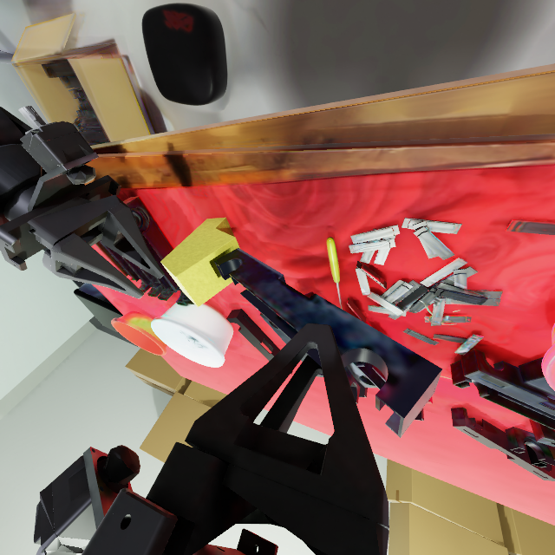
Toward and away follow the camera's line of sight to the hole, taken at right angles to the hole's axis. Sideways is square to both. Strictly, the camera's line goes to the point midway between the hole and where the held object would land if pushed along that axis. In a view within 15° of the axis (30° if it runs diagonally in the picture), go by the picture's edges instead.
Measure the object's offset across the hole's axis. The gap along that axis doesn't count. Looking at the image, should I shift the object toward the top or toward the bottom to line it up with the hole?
Shift it toward the bottom of the image.
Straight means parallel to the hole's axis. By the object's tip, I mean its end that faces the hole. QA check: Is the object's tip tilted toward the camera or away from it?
The tip is tilted 4° away from the camera.
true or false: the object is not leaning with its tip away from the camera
false
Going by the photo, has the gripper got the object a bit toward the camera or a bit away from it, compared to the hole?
A bit away from the camera, 3.4 mm.
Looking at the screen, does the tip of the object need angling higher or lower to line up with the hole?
Lower
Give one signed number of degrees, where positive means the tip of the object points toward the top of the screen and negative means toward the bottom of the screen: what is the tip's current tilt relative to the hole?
3
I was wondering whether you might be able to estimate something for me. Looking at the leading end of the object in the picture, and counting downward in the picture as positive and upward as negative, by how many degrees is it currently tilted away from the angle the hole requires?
-3°
